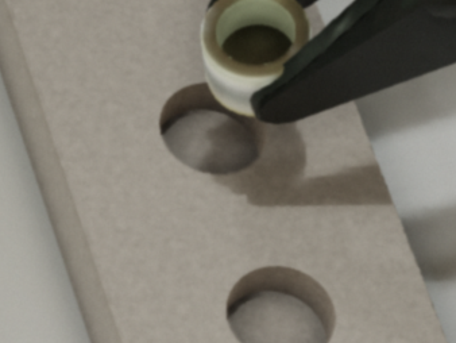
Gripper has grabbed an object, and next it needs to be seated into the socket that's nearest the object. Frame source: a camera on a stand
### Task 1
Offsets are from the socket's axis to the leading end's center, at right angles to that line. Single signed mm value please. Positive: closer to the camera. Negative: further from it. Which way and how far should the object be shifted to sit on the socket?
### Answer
-1.0

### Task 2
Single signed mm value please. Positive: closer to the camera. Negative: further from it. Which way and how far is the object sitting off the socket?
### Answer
1.0

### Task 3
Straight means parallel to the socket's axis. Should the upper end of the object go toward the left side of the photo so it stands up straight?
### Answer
No

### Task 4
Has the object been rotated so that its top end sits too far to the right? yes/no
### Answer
no

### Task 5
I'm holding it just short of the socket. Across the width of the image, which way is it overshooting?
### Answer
To the right.

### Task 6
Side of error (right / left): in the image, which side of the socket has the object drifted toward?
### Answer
Right

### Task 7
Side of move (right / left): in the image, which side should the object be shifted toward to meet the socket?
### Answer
Left

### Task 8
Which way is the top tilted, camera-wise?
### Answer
Toward the camera.
